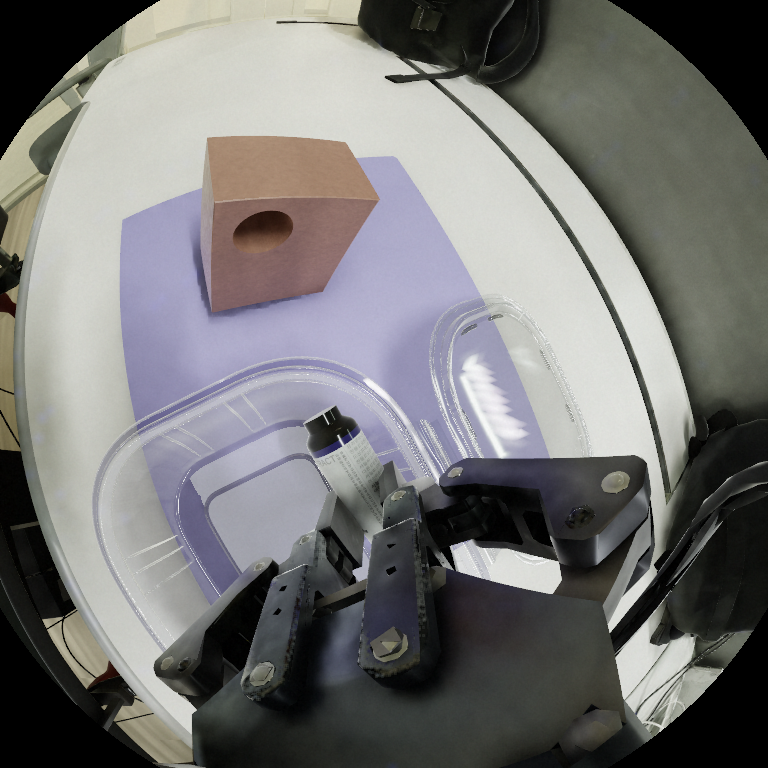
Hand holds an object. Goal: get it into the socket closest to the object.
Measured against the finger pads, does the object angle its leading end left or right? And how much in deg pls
Right, 1°
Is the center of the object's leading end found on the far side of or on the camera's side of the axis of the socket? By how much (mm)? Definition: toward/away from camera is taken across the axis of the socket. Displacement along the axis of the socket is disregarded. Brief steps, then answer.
Leading end at (319, 414), socket at (263, 233)
Gap along the axis ≈ 79.5 mm
Pushed straight in, it lands at (267, 259)
Its miss has a component of 26.4 px away from the camera
Scale that way ≈ 1.28 px/mm
Offset = 26.4 / 1.28 = 20.6 mm
Answer: Far side, 20.6 mm
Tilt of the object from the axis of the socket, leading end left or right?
Left
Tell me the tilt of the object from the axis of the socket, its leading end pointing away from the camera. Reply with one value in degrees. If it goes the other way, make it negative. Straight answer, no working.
-10
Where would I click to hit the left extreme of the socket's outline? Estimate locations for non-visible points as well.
(233, 243)
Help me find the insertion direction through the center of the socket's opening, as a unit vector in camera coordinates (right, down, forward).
[-0.38, -0.92, 0.11]
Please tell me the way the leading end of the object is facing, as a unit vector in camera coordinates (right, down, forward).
[-0.48, -0.87, -0.10]
